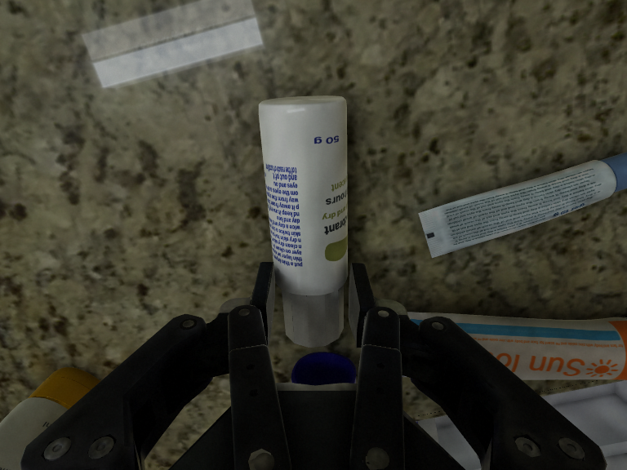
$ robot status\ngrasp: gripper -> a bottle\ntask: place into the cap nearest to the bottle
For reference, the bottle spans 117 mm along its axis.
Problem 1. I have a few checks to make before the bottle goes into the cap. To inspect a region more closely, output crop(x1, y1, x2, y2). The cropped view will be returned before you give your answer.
crop(130, 130, 470, 470)
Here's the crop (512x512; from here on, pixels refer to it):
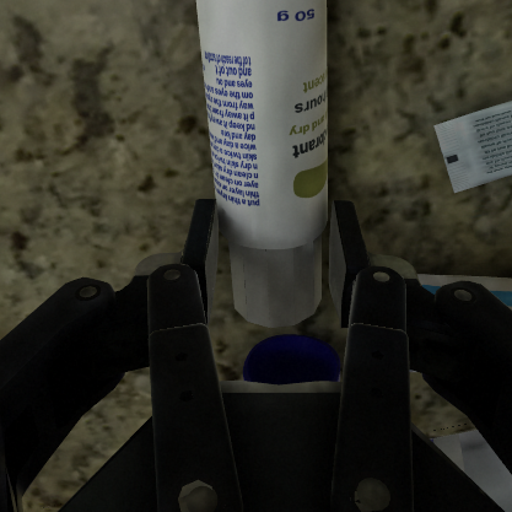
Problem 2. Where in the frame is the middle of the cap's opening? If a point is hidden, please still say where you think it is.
(291, 364)
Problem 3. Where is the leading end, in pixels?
(276, 295)
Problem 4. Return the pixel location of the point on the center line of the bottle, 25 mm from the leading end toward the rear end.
(274, 239)
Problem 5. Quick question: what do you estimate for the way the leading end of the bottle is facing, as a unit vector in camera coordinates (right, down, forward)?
[0.04, 0.90, 0.44]
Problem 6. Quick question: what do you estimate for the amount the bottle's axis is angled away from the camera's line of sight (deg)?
49
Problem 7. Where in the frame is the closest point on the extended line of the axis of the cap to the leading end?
(289, 300)
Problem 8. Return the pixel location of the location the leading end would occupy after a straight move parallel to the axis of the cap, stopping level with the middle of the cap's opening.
(279, 359)
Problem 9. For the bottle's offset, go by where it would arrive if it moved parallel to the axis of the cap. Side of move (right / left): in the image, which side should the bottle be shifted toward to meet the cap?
Right
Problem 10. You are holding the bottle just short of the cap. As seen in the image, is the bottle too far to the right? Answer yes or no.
No
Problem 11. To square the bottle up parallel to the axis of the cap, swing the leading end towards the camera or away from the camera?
Towards
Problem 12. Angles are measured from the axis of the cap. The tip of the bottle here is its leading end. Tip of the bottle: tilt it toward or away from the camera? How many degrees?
Toward, 7°
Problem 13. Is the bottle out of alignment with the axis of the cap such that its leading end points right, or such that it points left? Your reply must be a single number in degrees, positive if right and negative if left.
0
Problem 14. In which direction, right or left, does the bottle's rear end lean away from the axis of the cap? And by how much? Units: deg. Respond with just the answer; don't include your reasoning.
0°
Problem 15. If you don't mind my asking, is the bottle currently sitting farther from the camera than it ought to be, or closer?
farther
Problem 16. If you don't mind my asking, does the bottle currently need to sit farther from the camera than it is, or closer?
closer
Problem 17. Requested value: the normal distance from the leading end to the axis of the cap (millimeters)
5.7
